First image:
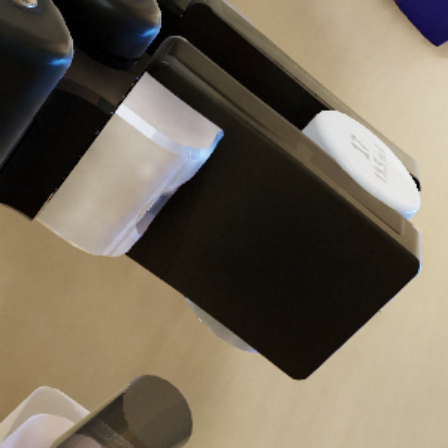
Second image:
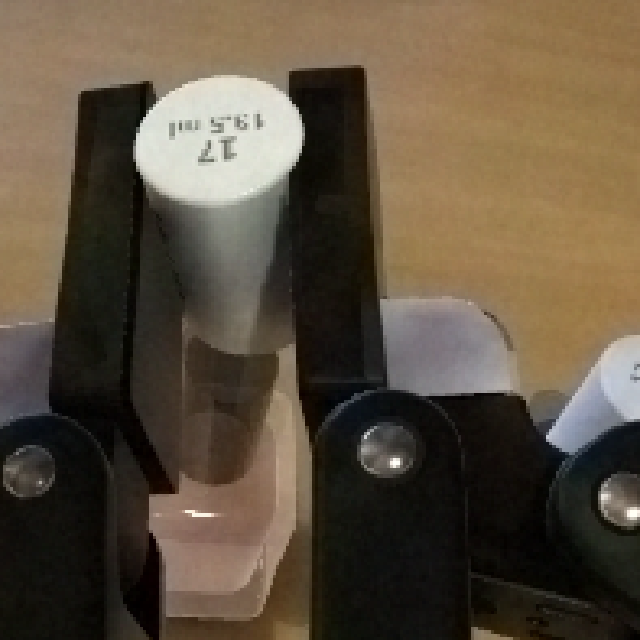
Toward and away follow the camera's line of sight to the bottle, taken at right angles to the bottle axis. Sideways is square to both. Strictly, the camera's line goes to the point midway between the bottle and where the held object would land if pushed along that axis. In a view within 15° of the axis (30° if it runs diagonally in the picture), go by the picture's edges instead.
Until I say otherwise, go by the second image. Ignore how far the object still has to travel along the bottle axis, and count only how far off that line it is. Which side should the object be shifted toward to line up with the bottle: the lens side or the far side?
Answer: the far side
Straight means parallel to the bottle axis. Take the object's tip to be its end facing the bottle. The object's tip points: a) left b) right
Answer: b
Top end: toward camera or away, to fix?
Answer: away
